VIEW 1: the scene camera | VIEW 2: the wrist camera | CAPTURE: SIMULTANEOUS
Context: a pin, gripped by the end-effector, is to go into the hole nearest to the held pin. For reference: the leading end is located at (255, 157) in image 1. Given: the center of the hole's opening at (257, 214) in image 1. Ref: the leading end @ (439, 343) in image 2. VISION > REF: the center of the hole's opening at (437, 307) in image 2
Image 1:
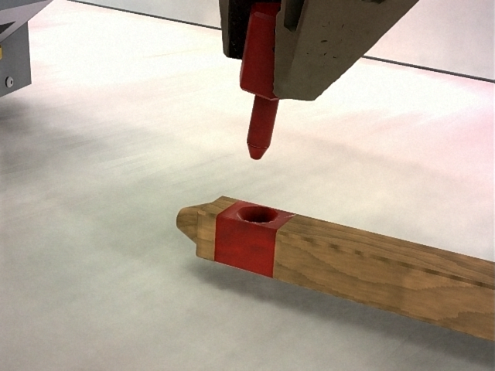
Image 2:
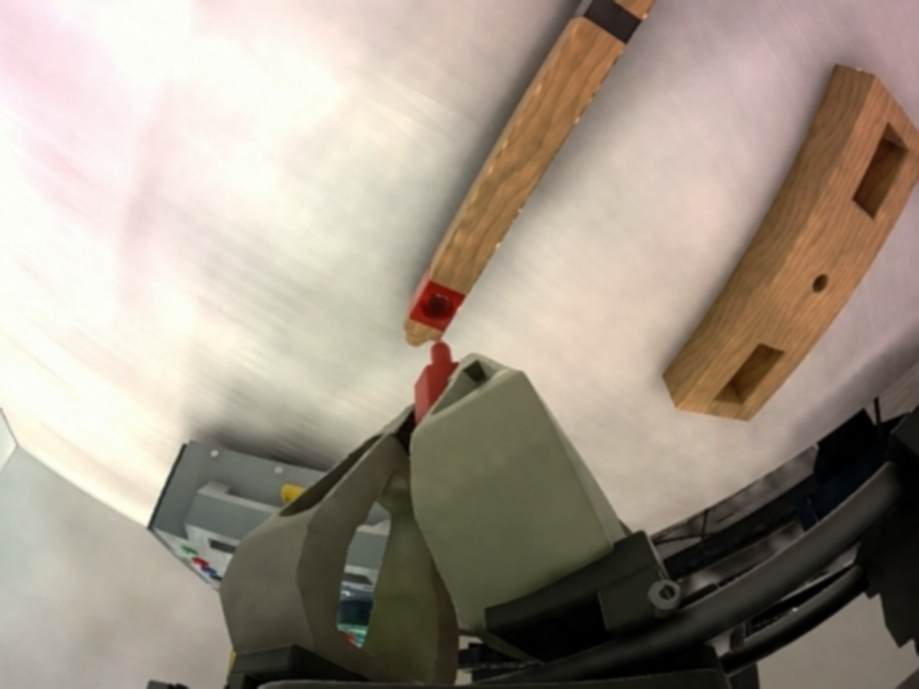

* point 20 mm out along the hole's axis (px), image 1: (261, 152)
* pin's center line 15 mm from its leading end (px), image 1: (264, 111)
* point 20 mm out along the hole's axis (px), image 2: (433, 341)
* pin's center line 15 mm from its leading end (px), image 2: (442, 369)
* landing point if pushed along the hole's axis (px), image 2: (442, 311)
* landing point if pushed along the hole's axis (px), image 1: (251, 216)
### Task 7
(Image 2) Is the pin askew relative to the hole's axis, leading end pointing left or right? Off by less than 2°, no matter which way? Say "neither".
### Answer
left
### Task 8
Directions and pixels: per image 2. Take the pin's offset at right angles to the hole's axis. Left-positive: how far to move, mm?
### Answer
2.2 mm
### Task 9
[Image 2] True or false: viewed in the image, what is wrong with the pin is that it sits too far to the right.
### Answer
True
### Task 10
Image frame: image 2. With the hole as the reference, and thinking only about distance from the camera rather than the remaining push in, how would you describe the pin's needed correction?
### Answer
Closer to the camera
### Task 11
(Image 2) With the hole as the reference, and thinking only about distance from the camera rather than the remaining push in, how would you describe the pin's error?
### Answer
Further from the camera than the target
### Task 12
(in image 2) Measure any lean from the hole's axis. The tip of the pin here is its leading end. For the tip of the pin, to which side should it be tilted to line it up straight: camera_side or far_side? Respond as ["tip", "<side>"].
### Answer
["tip", "camera_side"]
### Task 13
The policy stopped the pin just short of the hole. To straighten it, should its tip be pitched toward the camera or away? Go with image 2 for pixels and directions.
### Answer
Its tip should be pitched toward the camera.
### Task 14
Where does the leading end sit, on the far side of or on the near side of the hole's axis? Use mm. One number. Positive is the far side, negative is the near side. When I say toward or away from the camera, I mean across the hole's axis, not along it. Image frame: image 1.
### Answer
-2.0
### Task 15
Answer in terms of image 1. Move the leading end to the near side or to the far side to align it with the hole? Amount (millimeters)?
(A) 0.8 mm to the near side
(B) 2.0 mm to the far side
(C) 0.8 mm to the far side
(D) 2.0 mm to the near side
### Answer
B
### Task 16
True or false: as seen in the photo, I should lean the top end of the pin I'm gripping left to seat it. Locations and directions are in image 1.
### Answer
True
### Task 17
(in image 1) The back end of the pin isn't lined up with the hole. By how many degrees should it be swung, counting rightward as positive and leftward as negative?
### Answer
-6.7°
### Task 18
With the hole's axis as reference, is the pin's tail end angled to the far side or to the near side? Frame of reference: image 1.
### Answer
near side
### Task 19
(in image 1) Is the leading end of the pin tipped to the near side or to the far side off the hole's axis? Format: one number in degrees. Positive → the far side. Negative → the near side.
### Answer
7.7
